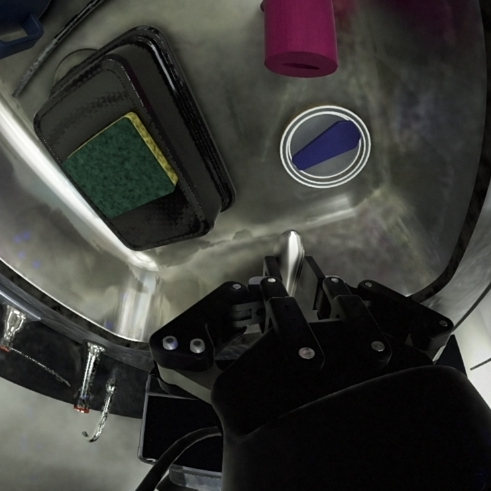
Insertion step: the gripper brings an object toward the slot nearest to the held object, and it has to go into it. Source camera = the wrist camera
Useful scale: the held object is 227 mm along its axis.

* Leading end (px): [292, 230]
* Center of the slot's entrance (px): [301, 66]
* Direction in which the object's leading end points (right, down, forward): [0.04, -0.95, -0.30]
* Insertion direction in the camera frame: [0.02, -0.95, -0.32]
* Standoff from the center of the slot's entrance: 0.1070 m
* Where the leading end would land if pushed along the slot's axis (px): [297, 68]
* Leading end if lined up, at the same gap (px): [295, 232]

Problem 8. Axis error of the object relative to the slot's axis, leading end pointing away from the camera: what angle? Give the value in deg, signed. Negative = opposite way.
2

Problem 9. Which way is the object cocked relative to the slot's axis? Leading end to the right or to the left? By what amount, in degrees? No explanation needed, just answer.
Right, 1°
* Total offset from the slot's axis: 0.0054 m
